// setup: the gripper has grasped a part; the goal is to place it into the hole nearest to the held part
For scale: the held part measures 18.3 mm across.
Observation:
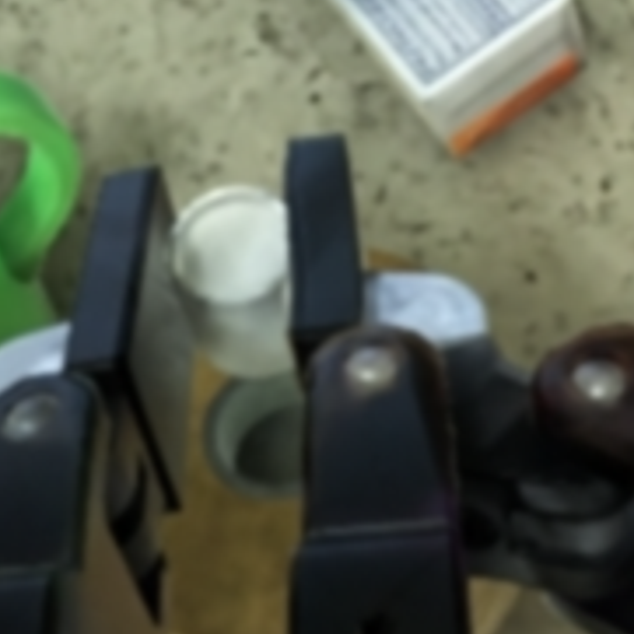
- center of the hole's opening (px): (281, 426)
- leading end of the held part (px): (259, 313)
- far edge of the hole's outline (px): (261, 374)
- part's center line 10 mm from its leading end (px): (244, 279)
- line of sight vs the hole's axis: 30.8°
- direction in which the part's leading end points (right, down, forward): [0.18, 0.43, 0.89]
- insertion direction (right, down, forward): [0.22, 0.58, 0.79]
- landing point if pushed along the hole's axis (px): (301, 422)
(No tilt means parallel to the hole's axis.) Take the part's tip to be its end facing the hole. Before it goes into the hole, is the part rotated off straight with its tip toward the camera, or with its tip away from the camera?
It's rotated with its tip away from the camera.
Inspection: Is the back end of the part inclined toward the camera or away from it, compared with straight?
The back end is inclined 10.3° toward the camera.
